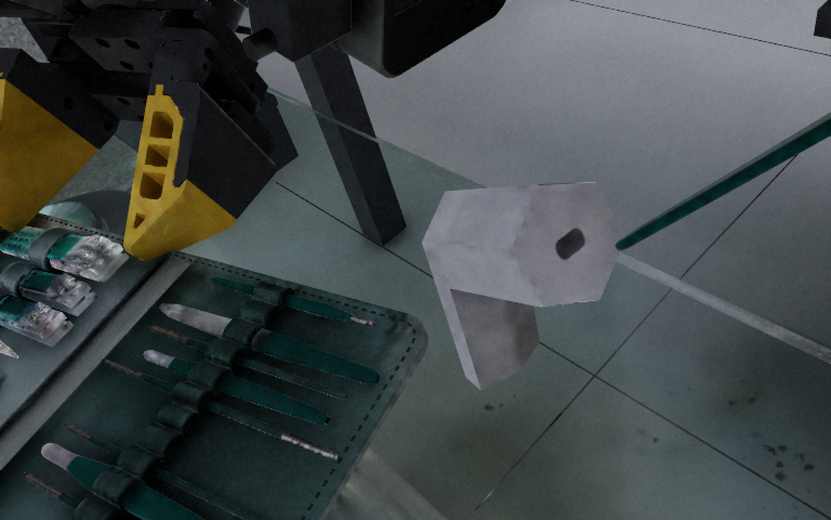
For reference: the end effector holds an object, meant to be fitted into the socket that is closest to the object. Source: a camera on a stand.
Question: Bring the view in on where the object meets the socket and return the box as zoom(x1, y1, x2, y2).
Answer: zoom(510, 110, 750, 350)
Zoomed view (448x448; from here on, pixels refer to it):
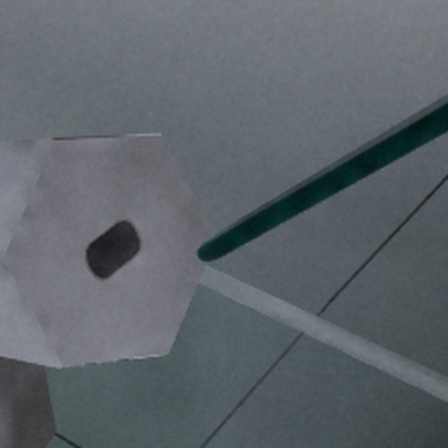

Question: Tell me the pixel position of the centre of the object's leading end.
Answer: [203, 254]

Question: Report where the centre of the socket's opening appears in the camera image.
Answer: [113, 249]

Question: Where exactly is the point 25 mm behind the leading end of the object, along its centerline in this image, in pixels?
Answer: [396, 142]

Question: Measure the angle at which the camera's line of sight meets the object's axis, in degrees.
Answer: 45°

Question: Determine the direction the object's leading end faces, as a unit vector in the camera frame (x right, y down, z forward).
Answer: [-0.39, 0.35, 0.85]

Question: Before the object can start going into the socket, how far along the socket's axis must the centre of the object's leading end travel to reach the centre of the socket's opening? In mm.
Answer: 15 mm

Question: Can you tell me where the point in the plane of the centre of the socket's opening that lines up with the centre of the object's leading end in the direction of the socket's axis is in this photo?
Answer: [114, 249]

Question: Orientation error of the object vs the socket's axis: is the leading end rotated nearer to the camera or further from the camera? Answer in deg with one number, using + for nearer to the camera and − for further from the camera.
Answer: 0

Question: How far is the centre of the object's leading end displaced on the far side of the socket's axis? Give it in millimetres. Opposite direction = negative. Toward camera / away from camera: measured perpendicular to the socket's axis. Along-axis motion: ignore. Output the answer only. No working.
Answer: 0

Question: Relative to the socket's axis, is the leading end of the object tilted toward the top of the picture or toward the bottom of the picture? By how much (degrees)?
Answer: down, 24°

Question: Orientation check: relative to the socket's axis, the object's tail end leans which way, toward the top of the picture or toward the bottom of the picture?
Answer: up
